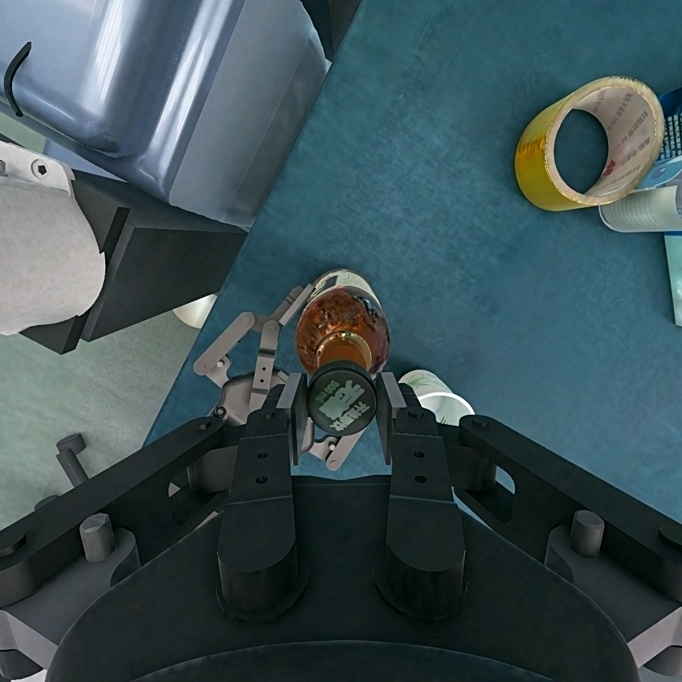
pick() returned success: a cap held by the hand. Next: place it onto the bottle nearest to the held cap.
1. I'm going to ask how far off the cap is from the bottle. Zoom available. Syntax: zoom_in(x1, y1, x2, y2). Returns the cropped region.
zoom_in(280, 320, 390, 430)
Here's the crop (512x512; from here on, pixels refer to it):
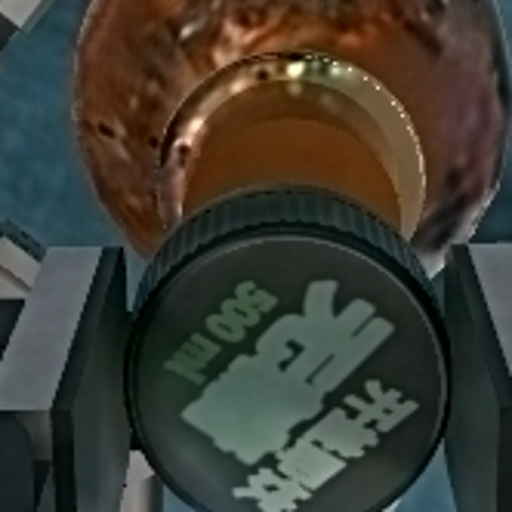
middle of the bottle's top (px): (290, 224)
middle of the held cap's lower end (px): (285, 332)
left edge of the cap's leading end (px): (131, 321)
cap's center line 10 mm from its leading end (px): (284, 364)
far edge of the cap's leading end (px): (273, 479)
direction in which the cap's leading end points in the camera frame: [0.00, -0.16, 0.99]
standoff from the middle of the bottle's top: 24.8 mm
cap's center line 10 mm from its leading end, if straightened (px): (281, 375)
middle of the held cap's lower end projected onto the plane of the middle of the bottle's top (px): (291, 244)
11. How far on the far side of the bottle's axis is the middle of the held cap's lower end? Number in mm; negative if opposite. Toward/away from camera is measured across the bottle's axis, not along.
2.5
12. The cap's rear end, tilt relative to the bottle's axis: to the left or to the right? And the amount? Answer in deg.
1 degree right
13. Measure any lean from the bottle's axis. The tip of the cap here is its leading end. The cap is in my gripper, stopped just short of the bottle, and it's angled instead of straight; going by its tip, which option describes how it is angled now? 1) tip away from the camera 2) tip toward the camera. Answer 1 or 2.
1
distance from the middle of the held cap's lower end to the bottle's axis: 2.5 mm
